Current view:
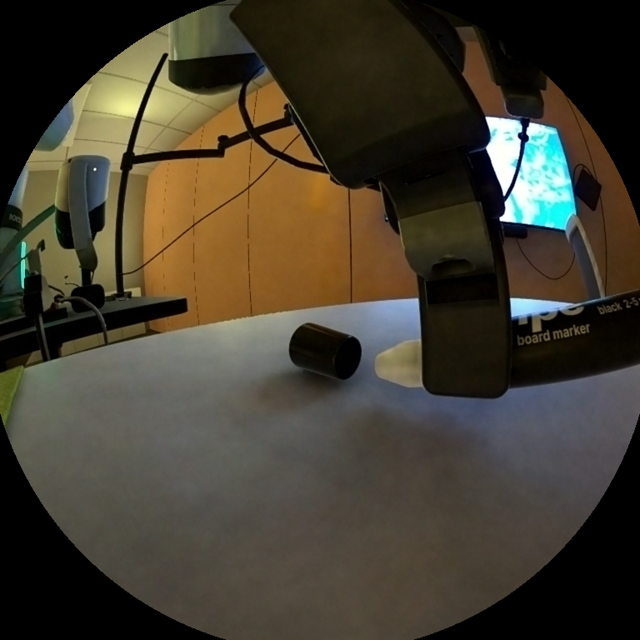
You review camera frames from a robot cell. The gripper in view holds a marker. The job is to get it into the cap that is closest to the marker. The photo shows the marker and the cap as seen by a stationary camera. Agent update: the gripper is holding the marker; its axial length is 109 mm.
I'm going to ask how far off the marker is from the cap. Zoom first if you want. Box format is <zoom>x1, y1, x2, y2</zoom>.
<zoom>340, 290, 480, 430</zoom>
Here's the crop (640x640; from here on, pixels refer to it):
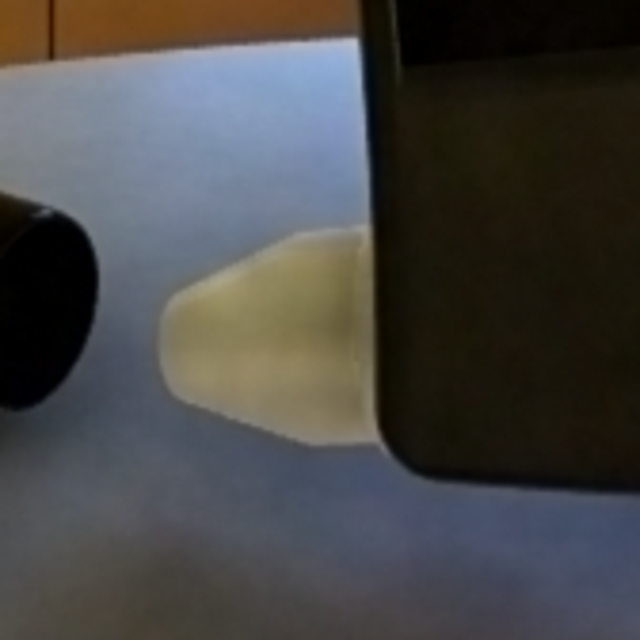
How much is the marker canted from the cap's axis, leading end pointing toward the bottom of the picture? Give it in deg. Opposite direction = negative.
16
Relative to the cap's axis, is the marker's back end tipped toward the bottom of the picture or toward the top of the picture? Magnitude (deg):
up, 16°
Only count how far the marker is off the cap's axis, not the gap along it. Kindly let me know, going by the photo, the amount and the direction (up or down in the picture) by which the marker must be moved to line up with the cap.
Down, 0.8 mm
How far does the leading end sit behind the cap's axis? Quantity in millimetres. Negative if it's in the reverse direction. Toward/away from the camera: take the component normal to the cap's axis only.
1.7
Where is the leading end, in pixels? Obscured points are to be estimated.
[187, 346]
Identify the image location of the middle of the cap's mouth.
[39, 313]
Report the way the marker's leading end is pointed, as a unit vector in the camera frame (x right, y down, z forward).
[-0.70, 0.16, 0.69]
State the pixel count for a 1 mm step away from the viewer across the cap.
7.3
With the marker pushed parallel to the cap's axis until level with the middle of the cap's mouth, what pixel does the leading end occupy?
[54, 307]
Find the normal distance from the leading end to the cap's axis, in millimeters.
1.9 mm
